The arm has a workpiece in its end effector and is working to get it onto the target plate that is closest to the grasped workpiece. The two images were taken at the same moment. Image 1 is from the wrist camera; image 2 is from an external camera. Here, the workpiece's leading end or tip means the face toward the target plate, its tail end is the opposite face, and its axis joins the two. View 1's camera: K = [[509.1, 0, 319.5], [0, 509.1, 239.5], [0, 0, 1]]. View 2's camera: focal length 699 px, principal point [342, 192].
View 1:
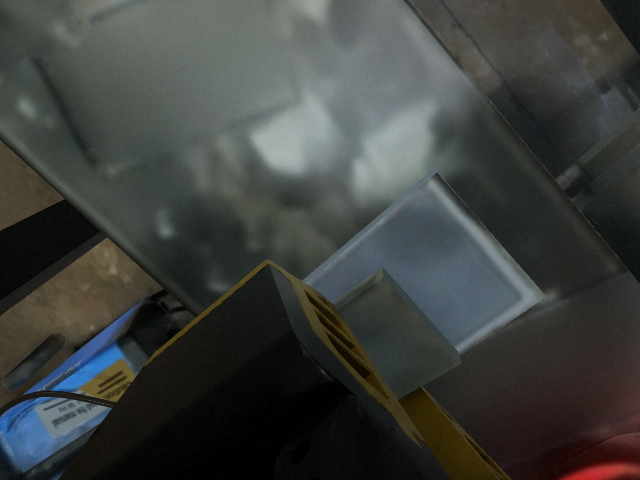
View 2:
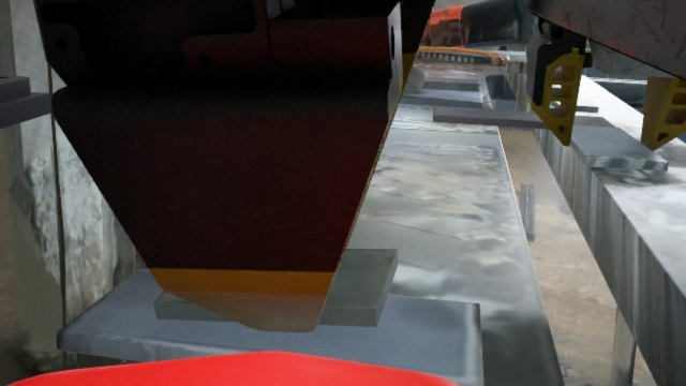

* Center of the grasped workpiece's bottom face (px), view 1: [337, 365]
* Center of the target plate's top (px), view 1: [341, 351]
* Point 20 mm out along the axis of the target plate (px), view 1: [339, 397]
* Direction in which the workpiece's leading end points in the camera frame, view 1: [0.07, -0.47, 0.88]
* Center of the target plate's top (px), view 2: [284, 316]
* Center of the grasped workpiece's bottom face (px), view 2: [282, 292]
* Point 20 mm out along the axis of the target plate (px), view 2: [285, 243]
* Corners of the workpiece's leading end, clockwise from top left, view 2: [200, 263], [397, 265], [383, 327], [154, 321]
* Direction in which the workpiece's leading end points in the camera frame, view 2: [0.08, 0.93, 0.35]
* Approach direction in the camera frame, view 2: [-0.04, 0.96, 0.28]
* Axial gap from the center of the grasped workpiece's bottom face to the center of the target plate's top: 6.6 mm
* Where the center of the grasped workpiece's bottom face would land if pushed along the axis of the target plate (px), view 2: [281, 315]
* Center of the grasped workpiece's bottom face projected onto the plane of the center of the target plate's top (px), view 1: [338, 351]
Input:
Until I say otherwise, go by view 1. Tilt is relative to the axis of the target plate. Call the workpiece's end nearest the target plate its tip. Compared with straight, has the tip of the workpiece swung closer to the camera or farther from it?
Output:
closer
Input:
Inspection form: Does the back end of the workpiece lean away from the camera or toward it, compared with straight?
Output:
The back end leans 8° away from the camera.
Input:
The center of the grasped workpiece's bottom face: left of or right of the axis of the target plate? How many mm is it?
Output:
Left, 0.7 mm
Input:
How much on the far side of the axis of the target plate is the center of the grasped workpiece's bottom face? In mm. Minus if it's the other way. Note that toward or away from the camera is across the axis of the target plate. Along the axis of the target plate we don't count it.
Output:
0.2
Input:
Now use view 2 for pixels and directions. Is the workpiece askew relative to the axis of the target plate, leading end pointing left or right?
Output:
Right
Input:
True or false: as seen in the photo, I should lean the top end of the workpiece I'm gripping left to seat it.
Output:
False
